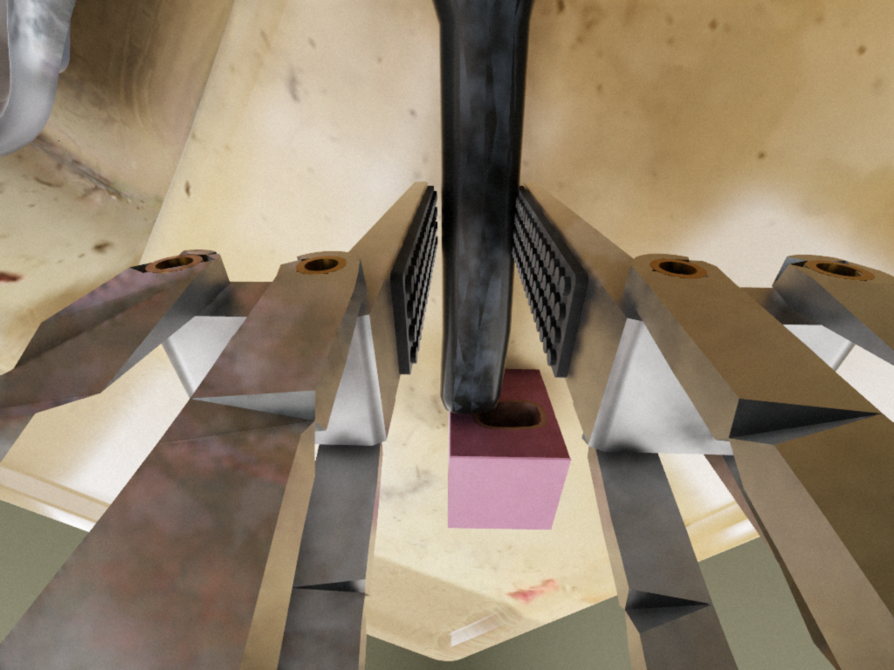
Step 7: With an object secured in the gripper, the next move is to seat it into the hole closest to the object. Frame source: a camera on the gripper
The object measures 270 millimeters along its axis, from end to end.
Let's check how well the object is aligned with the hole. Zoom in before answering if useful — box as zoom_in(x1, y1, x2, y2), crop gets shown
zoom_in(240, 140, 610, 510)
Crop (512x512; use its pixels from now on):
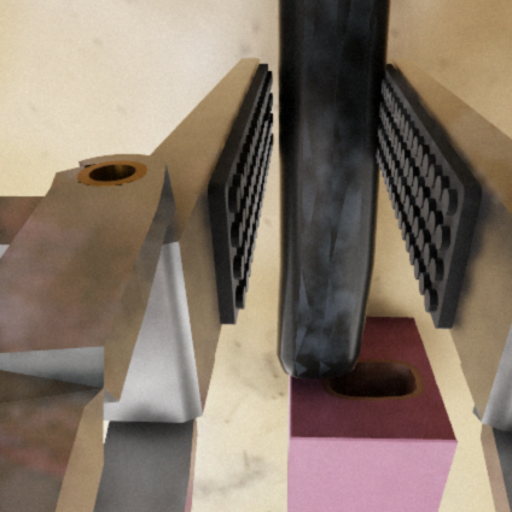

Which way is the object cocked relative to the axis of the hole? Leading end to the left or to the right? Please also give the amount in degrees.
1.1 deg right
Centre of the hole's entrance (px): [371, 378]
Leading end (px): [316, 370]
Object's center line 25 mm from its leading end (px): [319, 304]
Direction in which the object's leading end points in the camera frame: [0.00, 0.86, 0.51]
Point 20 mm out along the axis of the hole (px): [378, 328]
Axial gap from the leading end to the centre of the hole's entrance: 1.6 mm
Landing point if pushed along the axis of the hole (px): [316, 374]
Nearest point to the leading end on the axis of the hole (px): [372, 375]
